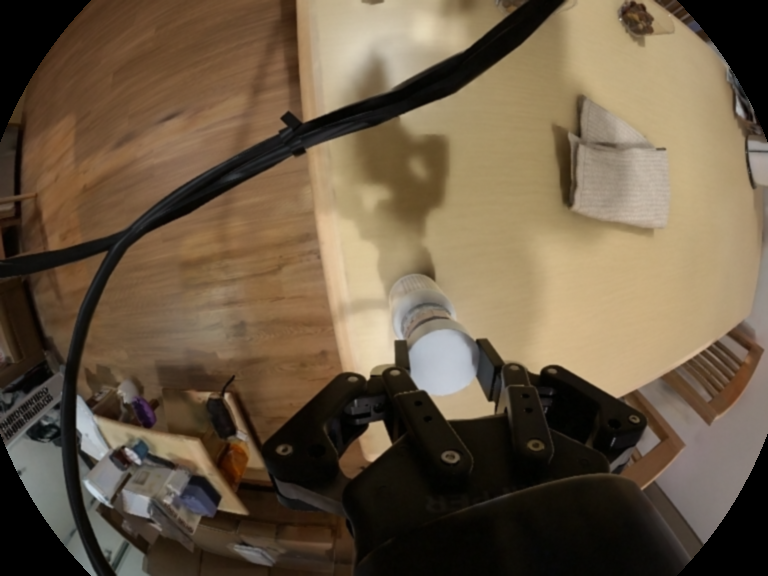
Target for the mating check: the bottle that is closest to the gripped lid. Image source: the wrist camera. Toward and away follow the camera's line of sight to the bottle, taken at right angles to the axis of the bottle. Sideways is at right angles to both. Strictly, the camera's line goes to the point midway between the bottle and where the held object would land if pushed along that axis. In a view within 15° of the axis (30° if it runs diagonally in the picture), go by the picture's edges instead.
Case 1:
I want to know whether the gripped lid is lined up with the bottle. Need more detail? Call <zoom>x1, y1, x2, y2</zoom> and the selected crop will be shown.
<zoom>410, 300, 510, 400</zoom>
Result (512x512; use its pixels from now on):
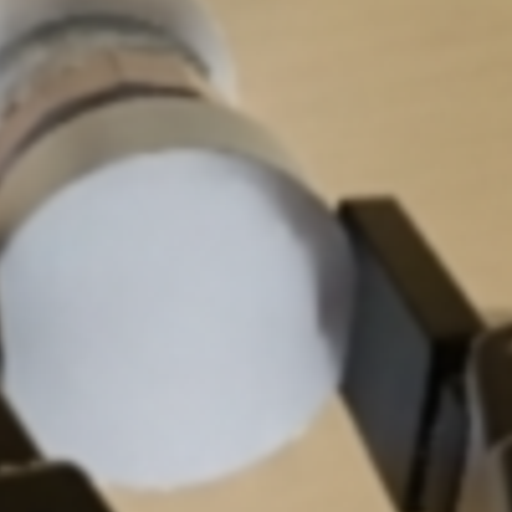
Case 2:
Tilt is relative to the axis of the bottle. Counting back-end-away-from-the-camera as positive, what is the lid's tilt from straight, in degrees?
-5.1 degrees
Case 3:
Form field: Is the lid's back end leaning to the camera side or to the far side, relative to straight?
The back end leans 5.1° to the camera side.
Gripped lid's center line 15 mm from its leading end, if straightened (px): (181, 329)
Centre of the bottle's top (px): (129, 216)
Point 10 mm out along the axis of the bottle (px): (145, 252)
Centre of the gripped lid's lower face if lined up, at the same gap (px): (151, 266)
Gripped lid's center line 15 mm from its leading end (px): (171, 323)
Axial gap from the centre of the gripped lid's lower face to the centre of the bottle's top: 13.8 mm
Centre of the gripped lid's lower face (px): (153, 266)
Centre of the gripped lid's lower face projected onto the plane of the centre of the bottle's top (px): (130, 216)
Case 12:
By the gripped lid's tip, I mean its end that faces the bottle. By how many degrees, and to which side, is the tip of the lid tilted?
3.0° to the right
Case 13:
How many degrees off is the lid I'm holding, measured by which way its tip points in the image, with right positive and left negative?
3.0°
